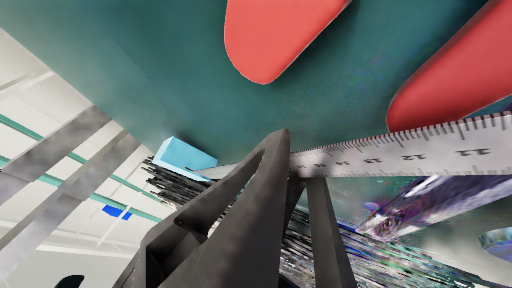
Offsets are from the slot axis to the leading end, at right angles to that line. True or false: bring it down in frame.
False
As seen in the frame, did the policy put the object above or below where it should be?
Below
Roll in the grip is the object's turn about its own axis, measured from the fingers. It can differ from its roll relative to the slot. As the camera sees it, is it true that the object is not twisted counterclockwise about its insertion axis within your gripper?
No
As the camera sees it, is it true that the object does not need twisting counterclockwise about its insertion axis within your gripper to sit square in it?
Yes
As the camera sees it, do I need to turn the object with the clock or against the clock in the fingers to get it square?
with
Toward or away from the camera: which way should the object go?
Toward the camera
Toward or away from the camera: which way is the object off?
Away from the camera
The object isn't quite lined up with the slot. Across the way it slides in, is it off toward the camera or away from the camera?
away
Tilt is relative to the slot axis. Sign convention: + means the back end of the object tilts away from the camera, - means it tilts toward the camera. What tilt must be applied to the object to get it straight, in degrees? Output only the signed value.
+10
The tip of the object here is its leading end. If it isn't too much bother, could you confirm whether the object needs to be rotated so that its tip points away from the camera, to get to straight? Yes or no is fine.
No
